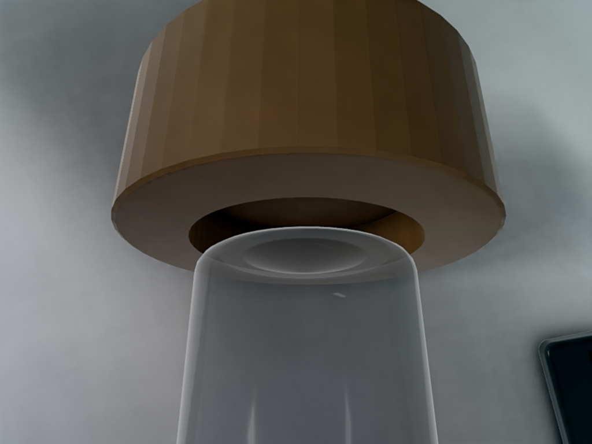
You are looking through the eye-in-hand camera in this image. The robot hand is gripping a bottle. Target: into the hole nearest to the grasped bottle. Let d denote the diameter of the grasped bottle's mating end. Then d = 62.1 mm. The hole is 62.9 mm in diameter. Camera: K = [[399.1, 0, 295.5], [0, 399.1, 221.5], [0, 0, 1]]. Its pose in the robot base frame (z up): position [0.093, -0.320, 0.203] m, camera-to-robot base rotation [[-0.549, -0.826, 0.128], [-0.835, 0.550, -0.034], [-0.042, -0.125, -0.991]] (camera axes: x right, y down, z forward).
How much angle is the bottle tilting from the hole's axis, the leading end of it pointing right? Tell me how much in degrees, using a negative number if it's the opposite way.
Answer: -1
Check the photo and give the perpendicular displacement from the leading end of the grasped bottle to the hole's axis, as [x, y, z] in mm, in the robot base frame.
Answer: [1.4, -1.5, 7.8]
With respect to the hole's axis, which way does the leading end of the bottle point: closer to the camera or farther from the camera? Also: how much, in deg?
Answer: 0°
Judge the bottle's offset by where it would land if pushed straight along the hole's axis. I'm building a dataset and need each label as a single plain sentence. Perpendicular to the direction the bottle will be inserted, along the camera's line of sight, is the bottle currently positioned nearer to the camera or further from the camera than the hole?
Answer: It is positioned further from the camera.
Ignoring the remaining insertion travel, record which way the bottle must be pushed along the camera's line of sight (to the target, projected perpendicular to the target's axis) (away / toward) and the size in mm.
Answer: Toward, 8.0 mm
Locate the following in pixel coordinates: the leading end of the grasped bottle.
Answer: (304, 258)
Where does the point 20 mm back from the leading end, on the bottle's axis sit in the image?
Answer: (305, 328)
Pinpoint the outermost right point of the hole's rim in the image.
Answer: (421, 245)
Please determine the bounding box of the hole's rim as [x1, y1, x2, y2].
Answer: [188, 197, 424, 273]
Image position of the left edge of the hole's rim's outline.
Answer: (192, 245)
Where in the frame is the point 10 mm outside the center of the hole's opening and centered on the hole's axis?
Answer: (306, 281)
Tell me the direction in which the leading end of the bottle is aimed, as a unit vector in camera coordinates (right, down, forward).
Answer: [0.00, -0.93, 0.37]
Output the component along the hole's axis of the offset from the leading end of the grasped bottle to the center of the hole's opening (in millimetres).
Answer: 1.3
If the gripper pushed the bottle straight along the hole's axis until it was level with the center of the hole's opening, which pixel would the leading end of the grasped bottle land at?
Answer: (304, 254)
